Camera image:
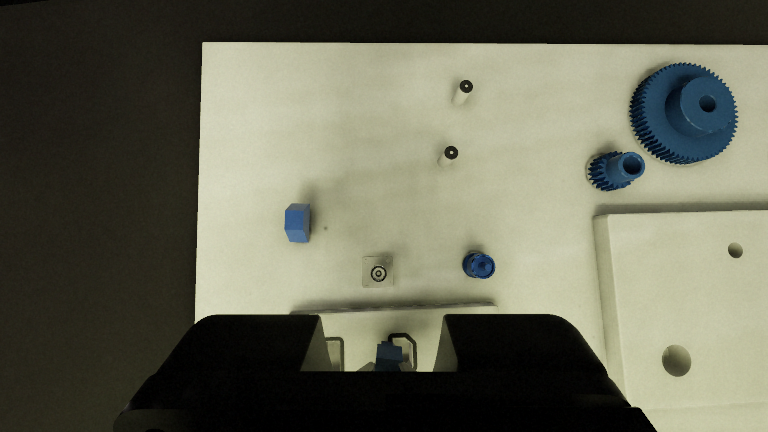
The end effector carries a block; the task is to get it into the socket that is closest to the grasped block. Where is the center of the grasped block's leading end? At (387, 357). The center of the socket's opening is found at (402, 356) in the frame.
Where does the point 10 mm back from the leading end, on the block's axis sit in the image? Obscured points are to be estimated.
(387, 365)
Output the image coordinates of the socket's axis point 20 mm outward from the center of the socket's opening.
(407, 369)
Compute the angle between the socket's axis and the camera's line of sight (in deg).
18.0
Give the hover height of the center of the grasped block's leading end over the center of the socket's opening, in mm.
3.3
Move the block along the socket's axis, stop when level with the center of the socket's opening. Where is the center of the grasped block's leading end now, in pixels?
(386, 355)
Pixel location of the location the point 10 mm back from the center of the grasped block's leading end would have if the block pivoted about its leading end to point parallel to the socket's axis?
(388, 363)
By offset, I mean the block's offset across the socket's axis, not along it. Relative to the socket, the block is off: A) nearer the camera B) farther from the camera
A
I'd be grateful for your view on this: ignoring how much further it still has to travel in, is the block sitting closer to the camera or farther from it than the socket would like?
closer
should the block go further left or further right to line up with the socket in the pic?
further right
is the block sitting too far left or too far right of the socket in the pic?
too far left
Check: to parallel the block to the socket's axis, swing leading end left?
Yes
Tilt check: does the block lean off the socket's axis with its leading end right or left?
Right
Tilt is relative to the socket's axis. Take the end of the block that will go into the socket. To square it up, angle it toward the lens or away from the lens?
Away from the lens
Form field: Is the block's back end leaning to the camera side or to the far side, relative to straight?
The back end leans 4.5° to the far side.
